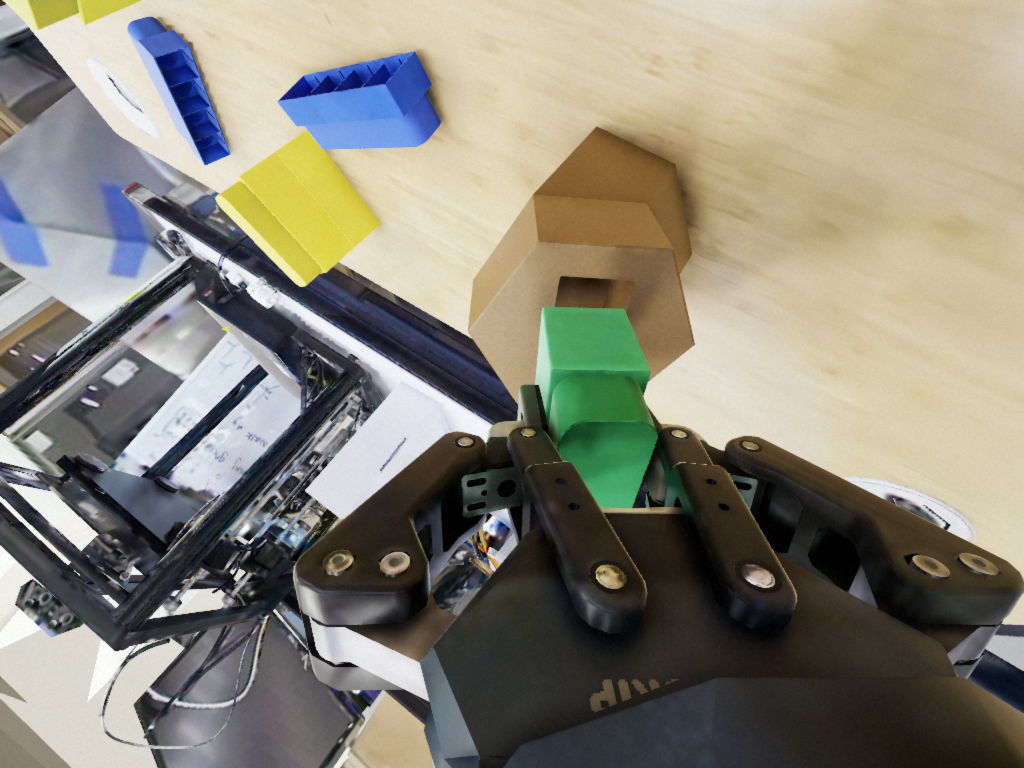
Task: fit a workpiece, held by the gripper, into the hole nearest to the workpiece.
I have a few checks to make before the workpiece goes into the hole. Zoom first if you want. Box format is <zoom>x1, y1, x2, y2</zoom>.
<zoom>390, 210, 780, 600</zoom>
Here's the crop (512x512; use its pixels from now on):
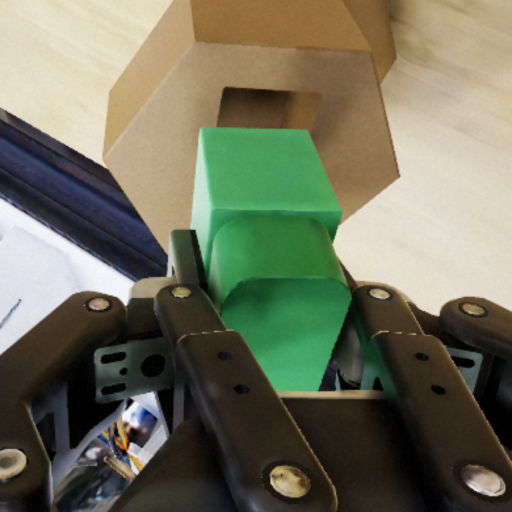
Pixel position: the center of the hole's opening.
(253, 169)
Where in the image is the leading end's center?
(240, 214)
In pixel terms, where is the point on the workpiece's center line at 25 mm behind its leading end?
(251, 269)
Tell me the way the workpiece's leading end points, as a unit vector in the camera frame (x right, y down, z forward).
[-0.01, -0.64, 0.77]
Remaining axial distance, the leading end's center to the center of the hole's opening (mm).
27.0 mm
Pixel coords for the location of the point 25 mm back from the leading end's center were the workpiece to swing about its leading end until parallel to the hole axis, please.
(250, 273)
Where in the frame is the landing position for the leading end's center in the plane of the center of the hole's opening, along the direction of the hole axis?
(231, 162)
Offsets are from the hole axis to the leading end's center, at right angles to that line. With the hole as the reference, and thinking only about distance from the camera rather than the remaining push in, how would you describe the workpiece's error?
Closer to the camera than the target
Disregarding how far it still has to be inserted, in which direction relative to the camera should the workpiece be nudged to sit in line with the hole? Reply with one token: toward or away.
away
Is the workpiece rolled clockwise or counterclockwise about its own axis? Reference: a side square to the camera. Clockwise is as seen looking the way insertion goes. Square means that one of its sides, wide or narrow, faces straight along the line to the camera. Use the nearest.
Clockwise
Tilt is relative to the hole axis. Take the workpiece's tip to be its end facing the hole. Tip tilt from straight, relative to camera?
4° away from the camera.
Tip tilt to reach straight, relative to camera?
4° toward the camera.
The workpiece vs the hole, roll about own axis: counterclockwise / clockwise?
Counterclockwise
